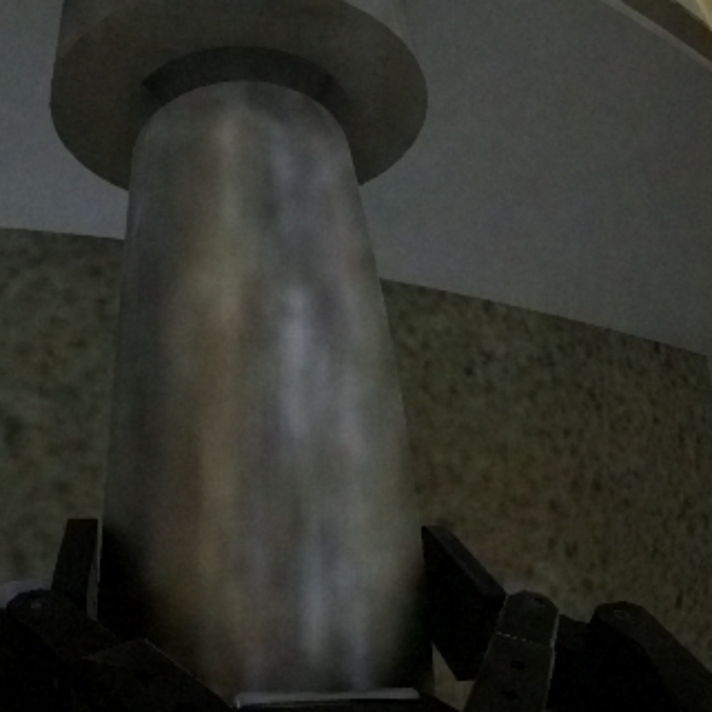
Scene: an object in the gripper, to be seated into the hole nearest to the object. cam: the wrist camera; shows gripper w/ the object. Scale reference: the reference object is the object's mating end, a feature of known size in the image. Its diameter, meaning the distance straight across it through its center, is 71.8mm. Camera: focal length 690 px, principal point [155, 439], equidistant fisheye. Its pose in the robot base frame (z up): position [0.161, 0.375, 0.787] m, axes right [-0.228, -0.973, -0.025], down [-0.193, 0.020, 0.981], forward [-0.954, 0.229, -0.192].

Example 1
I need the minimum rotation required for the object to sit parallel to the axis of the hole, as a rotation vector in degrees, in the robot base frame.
[-3, -11, 0]
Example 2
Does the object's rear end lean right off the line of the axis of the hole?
yes
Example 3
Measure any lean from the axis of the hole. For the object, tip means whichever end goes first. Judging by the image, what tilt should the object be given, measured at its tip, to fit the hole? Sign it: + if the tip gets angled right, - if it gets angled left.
1.8°
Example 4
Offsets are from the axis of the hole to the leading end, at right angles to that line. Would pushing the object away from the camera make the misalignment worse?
Yes
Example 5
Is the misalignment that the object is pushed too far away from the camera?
Yes
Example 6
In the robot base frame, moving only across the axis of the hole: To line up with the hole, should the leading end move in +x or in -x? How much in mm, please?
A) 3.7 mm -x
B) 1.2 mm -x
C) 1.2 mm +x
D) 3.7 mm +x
D
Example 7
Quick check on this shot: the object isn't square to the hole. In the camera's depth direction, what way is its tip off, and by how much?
Away from the camera, 11.2°
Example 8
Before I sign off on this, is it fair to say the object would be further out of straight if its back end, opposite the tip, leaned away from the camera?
No
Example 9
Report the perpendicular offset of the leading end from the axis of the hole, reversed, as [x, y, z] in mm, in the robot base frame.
[3.7, -0.4, 0.0]
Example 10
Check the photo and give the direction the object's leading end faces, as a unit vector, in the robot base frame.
[-0.19, 0.05, -0.98]
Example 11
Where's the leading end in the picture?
[241, 162]
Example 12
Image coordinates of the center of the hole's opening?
[239, 120]
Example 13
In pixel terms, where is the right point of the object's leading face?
[348, 160]
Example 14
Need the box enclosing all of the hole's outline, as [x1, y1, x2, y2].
[127, 46, 351, 179]
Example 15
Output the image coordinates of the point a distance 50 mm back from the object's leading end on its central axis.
[249, 286]
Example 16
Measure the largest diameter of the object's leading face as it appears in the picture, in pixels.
216 px
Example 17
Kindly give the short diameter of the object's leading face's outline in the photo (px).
151 px
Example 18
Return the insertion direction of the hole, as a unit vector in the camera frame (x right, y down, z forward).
[0.03, -0.98, 0.19]
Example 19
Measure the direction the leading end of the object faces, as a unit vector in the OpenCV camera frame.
[0.02, -0.92, 0.38]
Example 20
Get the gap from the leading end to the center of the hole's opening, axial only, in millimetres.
14.8 mm
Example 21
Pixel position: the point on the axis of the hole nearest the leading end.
[241, 156]
